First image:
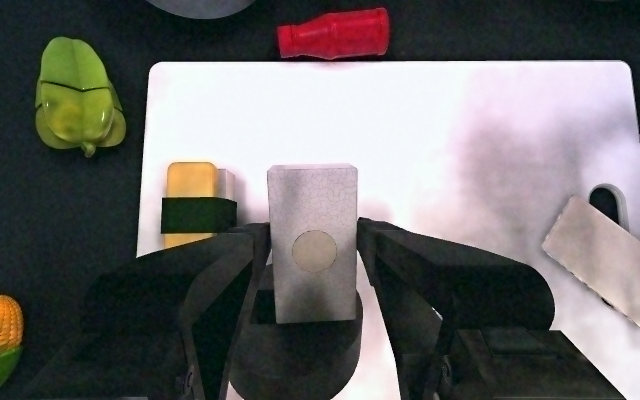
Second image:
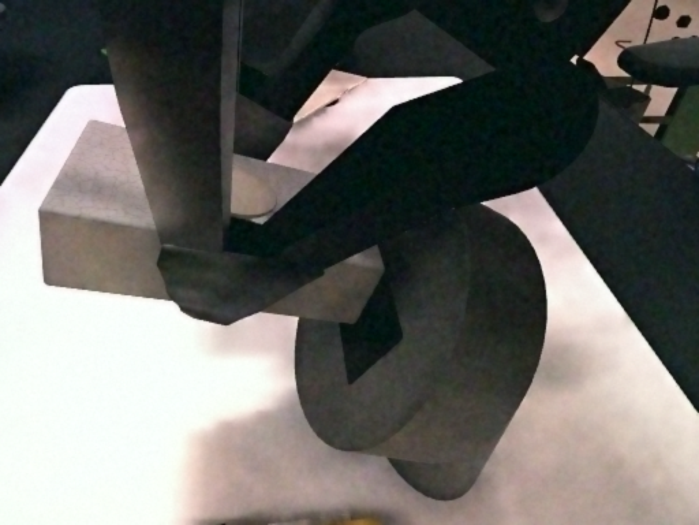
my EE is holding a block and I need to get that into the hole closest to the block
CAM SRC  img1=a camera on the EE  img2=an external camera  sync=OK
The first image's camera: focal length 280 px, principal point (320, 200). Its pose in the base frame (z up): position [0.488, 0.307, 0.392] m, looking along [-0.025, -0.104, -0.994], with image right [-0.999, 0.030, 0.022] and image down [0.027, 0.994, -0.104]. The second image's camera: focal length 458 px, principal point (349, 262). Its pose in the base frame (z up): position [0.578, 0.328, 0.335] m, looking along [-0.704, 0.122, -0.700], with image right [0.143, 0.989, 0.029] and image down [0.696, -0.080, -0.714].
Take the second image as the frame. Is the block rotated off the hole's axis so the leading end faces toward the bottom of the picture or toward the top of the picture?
Up

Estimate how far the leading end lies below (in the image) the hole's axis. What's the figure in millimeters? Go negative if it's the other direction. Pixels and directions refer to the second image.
-12.4

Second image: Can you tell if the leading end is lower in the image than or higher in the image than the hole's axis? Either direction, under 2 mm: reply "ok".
Higher

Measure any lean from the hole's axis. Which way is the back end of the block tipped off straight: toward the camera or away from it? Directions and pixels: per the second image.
The back end is tipped away from the camera.

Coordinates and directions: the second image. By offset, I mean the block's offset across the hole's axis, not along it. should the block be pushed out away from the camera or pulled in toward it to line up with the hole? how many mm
pulled in toward the camera, 6.3 mm

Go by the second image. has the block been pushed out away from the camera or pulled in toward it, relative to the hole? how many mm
pushed out away from the camera, 6.3 mm
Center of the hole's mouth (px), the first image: (290, 304)
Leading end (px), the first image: (315, 309)
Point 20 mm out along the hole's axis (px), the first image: (288, 274)
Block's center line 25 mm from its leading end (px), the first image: (314, 261)
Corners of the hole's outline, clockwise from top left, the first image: (257, 290), (327, 288), (329, 322), (248, 324)
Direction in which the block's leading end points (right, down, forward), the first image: [0.02, 0.97, 0.23]
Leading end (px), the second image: (358, 250)
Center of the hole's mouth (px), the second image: (362, 301)
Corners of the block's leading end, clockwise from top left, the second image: (360, 182), (387, 270), (355, 326), (337, 236)
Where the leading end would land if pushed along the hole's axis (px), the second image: (366, 253)
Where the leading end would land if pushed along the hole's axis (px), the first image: (315, 313)

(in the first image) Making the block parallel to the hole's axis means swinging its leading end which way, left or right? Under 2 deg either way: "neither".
neither

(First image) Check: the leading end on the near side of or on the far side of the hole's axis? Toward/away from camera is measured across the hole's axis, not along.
Near side

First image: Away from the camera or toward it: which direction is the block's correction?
Away from the camera.

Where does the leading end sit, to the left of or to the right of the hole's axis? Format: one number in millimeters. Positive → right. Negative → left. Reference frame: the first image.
12.2

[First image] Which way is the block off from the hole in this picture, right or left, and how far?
Right, 12.2 mm
